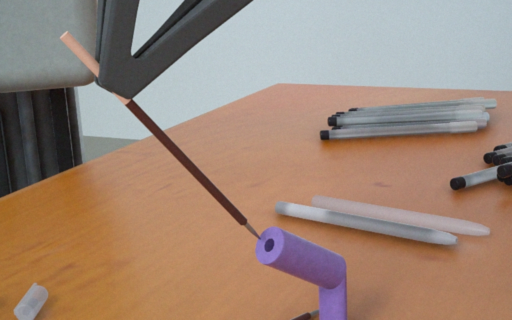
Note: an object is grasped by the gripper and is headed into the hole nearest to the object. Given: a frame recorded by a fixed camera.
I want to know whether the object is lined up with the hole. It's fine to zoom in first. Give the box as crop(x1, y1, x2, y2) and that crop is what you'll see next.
crop(200, 190, 300, 290)
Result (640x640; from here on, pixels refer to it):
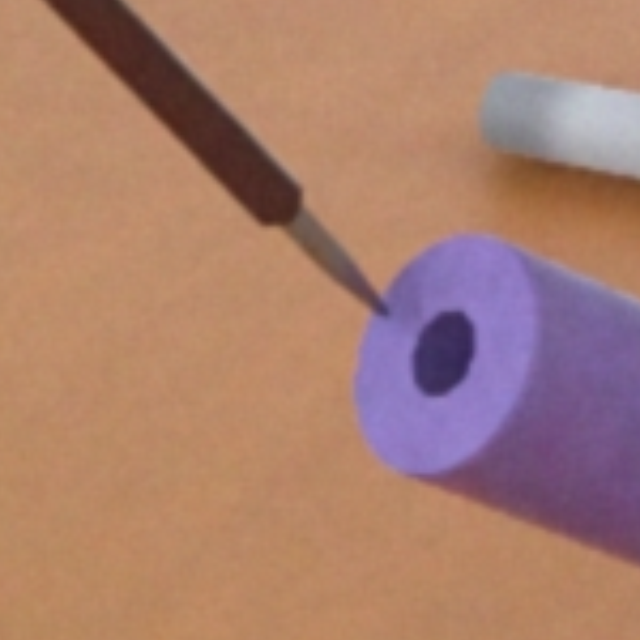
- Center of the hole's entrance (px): (443, 353)
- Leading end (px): (389, 318)
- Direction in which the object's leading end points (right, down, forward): [0.61, 0.67, 0.42]
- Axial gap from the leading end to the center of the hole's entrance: 4.0 mm
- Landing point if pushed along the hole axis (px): (430, 335)
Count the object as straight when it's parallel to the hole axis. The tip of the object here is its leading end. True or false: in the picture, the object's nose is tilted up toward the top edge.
False
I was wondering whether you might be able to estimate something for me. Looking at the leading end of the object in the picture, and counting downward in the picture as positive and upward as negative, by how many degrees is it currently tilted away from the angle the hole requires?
+20.2°
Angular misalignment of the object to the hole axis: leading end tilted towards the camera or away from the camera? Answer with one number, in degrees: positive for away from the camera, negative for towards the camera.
-9.8
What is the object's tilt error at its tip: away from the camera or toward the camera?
The tip is off by 9.8° toward the camera.
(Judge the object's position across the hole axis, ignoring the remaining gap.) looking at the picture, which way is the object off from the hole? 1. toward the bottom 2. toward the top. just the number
2
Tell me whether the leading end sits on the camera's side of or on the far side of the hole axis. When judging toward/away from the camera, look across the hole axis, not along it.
Far side
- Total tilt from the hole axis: 22.4 deg
